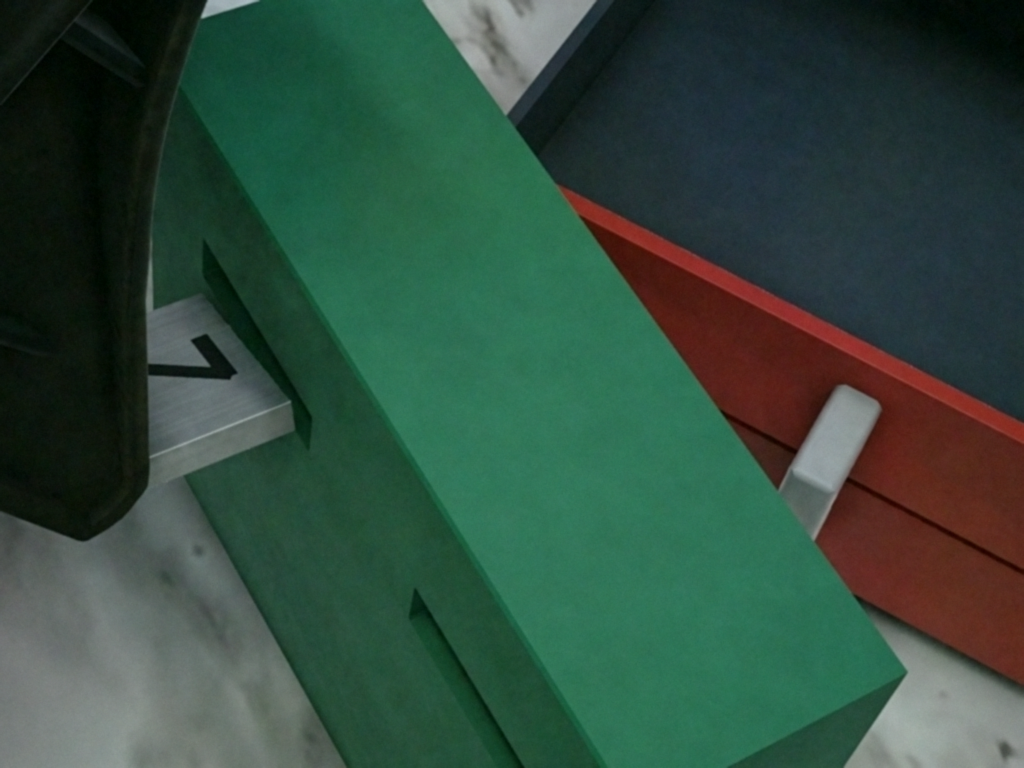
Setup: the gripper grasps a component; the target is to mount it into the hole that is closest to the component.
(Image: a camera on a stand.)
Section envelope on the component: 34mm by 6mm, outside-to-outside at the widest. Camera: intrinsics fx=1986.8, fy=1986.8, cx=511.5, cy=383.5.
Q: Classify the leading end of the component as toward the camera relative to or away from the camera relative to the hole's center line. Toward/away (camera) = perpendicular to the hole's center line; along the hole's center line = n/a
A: away
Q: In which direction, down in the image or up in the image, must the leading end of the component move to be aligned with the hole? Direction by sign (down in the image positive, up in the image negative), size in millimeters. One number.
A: -1.9
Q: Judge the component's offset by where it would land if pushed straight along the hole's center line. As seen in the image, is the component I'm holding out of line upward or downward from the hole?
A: downward
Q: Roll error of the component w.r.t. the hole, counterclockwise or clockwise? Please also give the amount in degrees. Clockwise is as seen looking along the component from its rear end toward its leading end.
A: counterclockwise, 19.3°
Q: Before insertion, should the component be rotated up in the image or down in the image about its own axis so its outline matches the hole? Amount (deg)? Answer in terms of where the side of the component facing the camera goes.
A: down, 19.3°
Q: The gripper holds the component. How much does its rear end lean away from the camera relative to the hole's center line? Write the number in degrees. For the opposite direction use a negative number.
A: 0.7
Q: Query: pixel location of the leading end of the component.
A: (247,359)
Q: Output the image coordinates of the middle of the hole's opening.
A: (255,343)
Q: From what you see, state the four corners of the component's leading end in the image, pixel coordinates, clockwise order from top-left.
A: (202,291), (291,401), (296,431), (207,320)
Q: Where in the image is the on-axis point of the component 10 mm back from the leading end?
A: (190,381)
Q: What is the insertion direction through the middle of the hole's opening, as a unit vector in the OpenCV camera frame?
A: [0.85, -0.35, 0.38]
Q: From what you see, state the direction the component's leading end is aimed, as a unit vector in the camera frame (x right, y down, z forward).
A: [0.86, -0.35, 0.37]
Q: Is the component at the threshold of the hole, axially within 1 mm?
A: yes
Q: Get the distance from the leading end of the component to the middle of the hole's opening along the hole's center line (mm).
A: 0.5 mm
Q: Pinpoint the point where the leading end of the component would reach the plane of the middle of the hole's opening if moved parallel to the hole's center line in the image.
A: (250,357)
